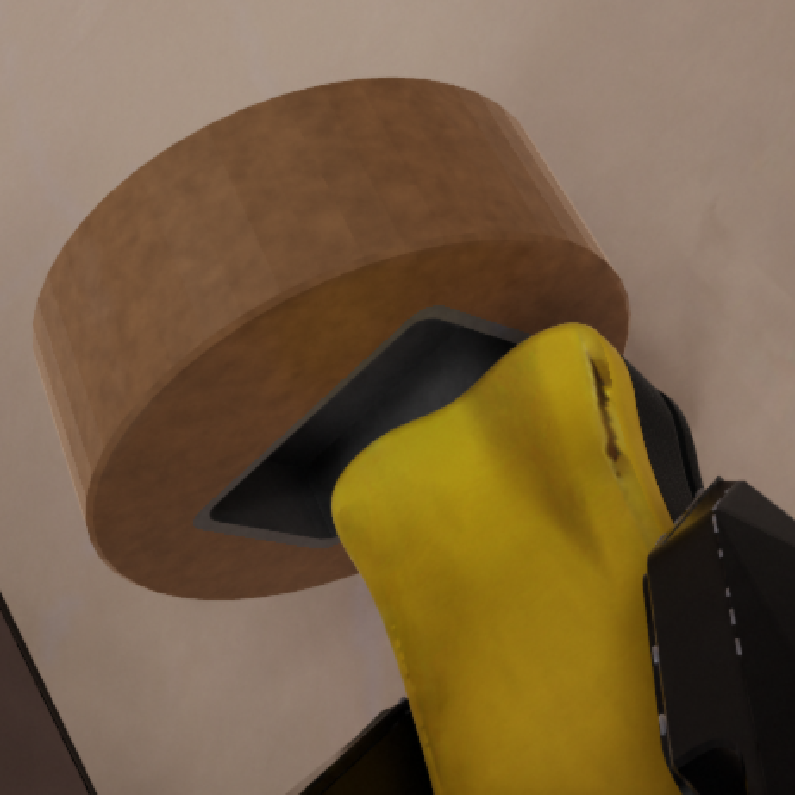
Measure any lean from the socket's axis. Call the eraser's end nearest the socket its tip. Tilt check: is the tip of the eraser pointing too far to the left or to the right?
right
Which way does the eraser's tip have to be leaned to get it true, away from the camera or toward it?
Toward
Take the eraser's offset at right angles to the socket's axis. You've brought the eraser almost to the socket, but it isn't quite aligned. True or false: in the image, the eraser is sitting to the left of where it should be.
False
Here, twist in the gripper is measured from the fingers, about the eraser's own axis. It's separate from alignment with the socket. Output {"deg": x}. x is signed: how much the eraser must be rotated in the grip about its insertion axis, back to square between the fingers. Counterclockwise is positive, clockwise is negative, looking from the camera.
{"deg": 3}
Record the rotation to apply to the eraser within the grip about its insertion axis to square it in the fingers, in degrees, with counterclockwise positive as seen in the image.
+3°
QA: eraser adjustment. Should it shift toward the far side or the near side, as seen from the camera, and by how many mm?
Far side, 2.8 mm
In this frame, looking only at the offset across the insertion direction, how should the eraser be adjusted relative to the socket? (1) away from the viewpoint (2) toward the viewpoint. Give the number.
1
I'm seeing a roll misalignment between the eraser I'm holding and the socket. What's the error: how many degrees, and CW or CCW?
11° CW
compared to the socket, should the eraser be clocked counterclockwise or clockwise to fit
counterclockwise
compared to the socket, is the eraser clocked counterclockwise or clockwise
clockwise
